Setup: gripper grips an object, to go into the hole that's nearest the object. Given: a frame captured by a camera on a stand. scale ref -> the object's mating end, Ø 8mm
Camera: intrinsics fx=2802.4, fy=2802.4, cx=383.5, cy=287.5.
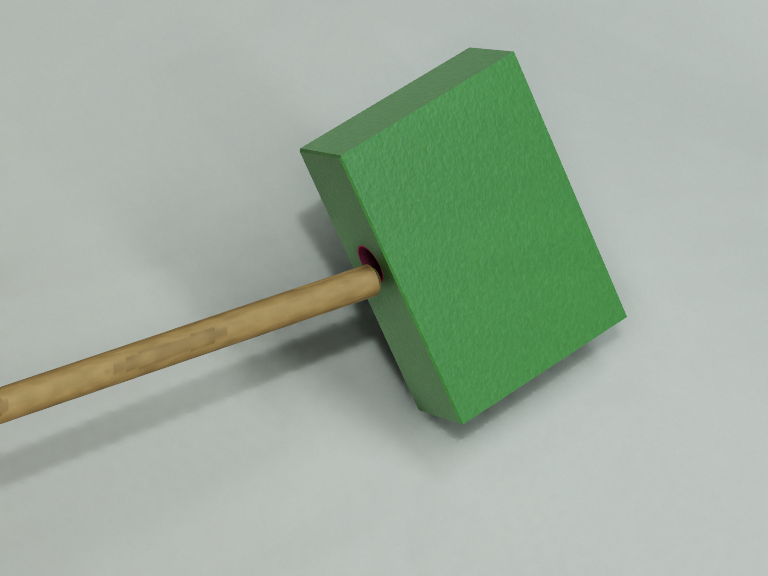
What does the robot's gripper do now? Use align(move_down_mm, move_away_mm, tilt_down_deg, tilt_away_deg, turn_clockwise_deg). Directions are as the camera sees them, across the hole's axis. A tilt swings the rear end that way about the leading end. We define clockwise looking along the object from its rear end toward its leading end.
align(-3.6, 1.5, 12, 5, 0)

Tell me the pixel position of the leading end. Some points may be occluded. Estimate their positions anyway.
(375, 278)

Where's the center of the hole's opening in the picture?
(370, 264)

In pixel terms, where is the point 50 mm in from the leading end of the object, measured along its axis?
(190, 341)

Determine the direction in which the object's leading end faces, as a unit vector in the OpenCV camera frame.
[0.86, -0.29, 0.43]

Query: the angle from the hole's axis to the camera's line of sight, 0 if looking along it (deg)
69°

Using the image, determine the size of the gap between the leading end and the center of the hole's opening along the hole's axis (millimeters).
1.5 mm

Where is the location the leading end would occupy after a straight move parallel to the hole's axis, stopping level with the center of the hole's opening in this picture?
(380, 275)

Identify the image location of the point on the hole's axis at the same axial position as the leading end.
(365, 267)
